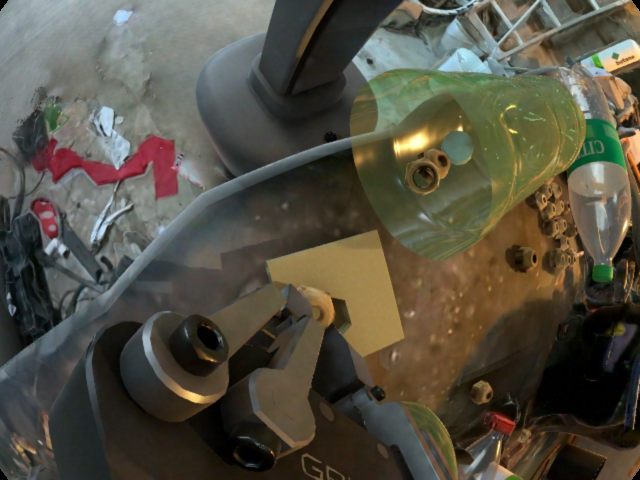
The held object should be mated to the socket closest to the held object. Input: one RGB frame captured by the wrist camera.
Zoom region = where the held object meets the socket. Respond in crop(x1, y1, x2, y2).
crop(260, 200, 430, 370)
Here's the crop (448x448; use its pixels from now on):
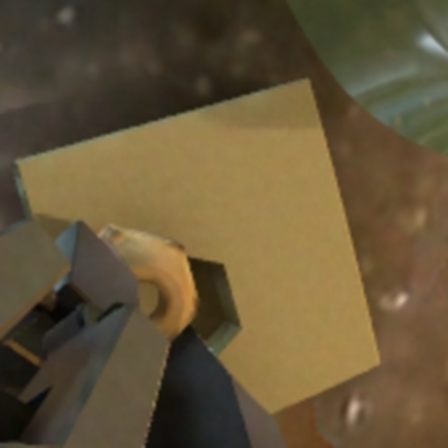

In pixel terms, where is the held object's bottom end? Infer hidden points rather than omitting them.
(125, 286)

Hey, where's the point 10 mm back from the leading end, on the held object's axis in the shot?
(134, 296)

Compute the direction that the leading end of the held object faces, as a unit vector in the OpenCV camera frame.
[-0.22, 0.04, 0.97]

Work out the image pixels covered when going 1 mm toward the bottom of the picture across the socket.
4.3

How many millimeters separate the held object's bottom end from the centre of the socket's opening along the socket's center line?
8.6 mm

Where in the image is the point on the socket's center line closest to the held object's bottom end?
(185, 325)

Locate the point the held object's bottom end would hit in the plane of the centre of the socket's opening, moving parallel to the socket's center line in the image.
(117, 280)

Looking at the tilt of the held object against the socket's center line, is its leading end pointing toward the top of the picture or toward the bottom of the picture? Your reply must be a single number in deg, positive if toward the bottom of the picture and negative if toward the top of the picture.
-3

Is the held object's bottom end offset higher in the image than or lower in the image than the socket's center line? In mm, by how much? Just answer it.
higher, 9.2 mm

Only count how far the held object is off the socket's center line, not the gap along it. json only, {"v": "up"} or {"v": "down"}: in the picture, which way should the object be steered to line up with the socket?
{"v": "down"}

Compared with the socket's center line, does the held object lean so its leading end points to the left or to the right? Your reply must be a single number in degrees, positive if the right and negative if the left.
2
